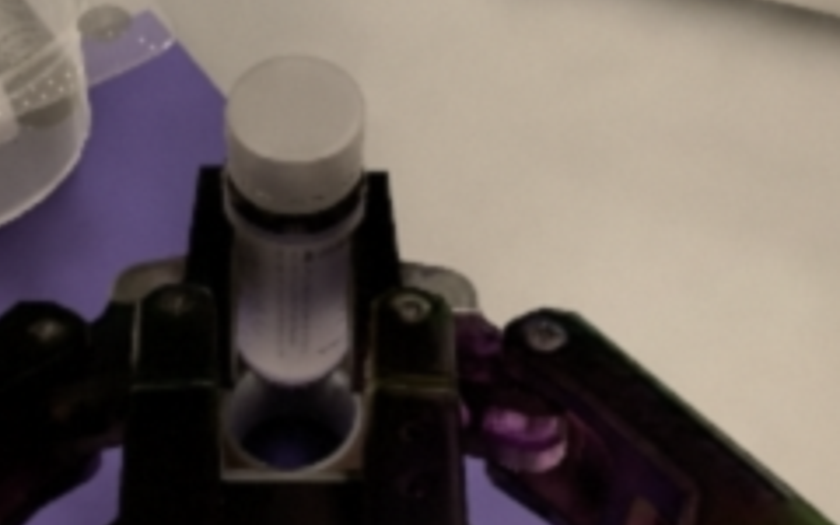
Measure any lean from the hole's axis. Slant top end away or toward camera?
away
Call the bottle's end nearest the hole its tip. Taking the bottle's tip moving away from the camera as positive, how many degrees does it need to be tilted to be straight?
-7°
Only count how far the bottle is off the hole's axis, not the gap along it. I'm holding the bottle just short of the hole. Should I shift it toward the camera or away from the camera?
I should shift it toward the camera.
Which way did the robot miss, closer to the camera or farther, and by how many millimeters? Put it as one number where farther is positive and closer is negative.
+9.5 mm
